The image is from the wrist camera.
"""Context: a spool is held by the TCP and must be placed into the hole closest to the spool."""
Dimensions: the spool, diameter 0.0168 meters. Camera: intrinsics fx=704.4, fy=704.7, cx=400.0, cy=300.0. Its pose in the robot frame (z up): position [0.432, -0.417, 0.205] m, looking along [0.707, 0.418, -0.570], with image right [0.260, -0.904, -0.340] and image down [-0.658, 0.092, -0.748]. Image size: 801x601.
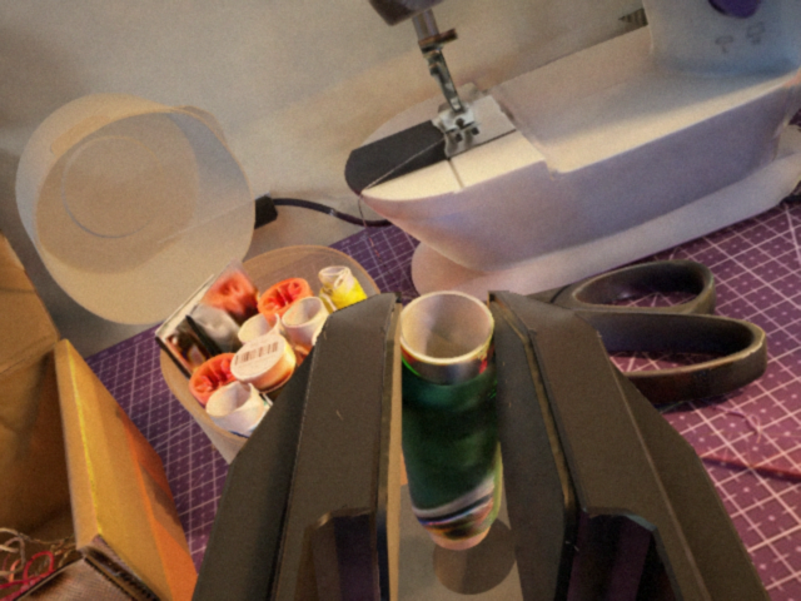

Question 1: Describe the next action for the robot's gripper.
Tilt the spool's top 11° left and 14° to the far side, pivoting on its bottom. Shift the spool 2.3 mm to the far side. Then guide it straight in.
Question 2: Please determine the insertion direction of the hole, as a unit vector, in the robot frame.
[0.00, 0.00, -1.00]
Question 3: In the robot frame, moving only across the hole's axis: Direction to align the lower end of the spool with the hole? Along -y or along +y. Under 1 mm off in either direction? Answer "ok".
+y
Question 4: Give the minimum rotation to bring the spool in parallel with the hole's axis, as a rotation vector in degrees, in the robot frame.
[-17, 5, 0]
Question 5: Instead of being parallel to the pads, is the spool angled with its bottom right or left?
Right
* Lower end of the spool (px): (456,517)
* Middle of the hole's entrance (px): (473,553)
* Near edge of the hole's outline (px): (492,588)
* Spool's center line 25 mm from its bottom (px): (452,447)
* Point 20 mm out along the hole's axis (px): (444,496)
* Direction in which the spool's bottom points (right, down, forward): [0.09, 0.69, 0.72]
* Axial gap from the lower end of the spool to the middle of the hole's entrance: 15.9 mm
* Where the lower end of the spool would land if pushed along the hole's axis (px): (479,561)
